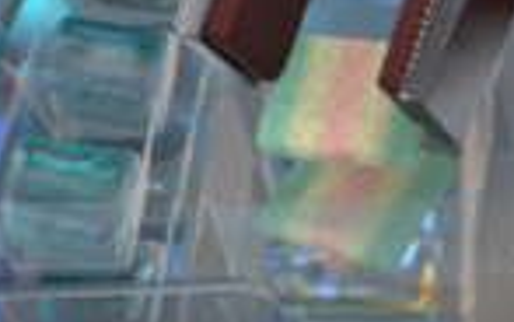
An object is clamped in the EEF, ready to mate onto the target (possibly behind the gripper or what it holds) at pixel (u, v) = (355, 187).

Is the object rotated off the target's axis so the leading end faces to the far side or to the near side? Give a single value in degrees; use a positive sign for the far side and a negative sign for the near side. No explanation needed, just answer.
2

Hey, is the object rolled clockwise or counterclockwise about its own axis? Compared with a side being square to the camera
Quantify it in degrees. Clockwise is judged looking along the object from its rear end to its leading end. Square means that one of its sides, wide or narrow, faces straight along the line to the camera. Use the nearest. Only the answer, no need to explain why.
Clockwise, 9°

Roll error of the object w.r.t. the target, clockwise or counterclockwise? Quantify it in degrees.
Counterclockwise, 16°

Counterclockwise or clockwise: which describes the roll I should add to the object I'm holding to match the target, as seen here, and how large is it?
Clockwise, 16°.

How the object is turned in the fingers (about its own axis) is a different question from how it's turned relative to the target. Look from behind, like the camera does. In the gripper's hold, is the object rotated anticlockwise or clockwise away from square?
It's rotated anticlockwise by 15 degrees.

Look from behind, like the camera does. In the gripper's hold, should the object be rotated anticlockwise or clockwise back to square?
It should be rotated clockwise by 15 degrees.

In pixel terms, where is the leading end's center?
[348, 107]

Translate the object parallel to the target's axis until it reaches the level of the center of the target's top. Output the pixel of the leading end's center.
[355, 186]
